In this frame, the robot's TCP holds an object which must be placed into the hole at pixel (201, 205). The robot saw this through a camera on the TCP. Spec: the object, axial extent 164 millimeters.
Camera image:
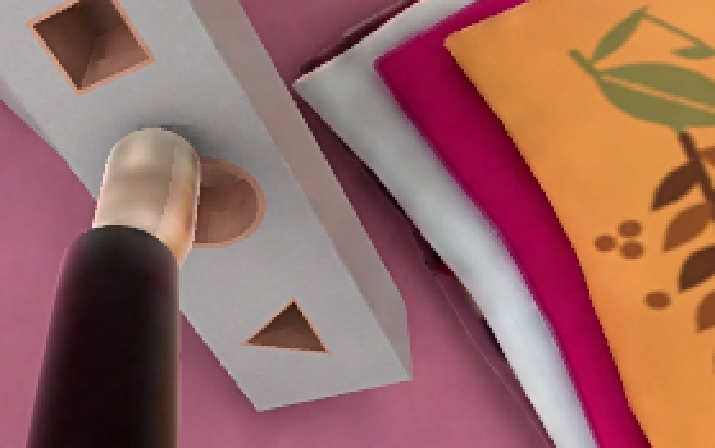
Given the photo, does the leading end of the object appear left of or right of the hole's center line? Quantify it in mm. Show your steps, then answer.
Leading end at (152, 168), hole at (201, 205)
Gap along the axis ≈ 4.9 mm
Pushed straight in, it lands at (155, 156)
Its miss has a component of 54.2 px left
Scale that way ≈ 3.91 px/mm
Offset = 54.2 / 3.91 = 13.9 mm
Final answer: 13.9 mm left
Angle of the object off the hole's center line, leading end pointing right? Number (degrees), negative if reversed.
-4
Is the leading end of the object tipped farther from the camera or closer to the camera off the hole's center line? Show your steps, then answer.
If it were straight, the object would be seen about 39° from end-on
It's seen about 27° from end-on
Its rear end leans 39 - 27 = 12° closer to the camera, so its leading end points farther from the camera
Final answer: farther
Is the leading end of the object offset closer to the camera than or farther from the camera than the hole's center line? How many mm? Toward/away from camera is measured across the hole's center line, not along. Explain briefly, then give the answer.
Leading end at (152, 168), hole at (201, 205)
Gap along the axis ≈ 4.9 mm
Pushed straight in, it lands at (155, 156)
Its miss has a component of 41.2 px closer to the camera
Scale that way ≈ 3.0 px/mm
Offset = 41.2 / 3.0 = 13.7 mm
Final answer: 13.7 mm closer
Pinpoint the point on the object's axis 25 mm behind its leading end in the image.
(149, 219)
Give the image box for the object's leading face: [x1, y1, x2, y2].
[106, 125, 199, 208]
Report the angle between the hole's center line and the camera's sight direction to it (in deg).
41
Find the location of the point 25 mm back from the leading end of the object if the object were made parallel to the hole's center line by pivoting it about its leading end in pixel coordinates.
(138, 236)
